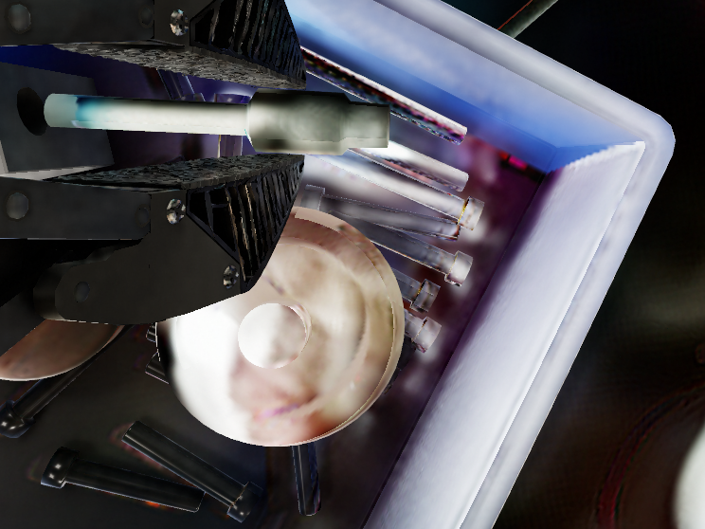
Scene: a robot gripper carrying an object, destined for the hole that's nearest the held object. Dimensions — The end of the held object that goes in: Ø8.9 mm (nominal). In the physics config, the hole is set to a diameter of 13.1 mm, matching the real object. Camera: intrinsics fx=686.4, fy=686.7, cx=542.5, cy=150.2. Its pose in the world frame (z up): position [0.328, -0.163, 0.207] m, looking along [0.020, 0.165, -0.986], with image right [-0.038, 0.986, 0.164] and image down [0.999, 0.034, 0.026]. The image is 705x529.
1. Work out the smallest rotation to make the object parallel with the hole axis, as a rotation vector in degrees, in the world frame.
[0, 0, 15]
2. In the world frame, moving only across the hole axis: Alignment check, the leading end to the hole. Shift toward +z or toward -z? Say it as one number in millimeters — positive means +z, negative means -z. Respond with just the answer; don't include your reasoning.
2
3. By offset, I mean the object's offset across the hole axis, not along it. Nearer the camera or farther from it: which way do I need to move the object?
Nearer the camera.
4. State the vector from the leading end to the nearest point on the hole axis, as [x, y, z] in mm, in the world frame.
[-0.4, -0.1, 2.2]
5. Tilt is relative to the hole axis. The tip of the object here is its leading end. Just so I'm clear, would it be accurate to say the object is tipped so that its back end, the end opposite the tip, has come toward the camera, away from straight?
Yes
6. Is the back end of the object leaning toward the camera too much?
Yes
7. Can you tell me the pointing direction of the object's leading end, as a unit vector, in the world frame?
[-0.01, -1.00, -0.01]
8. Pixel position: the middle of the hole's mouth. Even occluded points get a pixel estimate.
(32, 111)
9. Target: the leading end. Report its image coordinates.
(53, 110)
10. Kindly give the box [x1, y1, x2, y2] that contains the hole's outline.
[16, 86, 47, 135]
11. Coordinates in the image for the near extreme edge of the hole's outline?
(18, 114)
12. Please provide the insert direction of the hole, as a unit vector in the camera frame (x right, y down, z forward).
[-0.96, 0.22, -0.15]
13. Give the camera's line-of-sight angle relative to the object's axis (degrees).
63°
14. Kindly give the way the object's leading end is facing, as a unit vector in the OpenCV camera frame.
[-0.99, -0.04, -0.16]
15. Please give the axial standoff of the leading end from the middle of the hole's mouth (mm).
4 mm
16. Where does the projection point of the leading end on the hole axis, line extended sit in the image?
(48, 108)
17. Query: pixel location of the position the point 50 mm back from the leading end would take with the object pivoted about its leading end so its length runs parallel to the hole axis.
(245, 73)
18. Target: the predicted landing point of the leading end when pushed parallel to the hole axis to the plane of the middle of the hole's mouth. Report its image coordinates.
(37, 113)
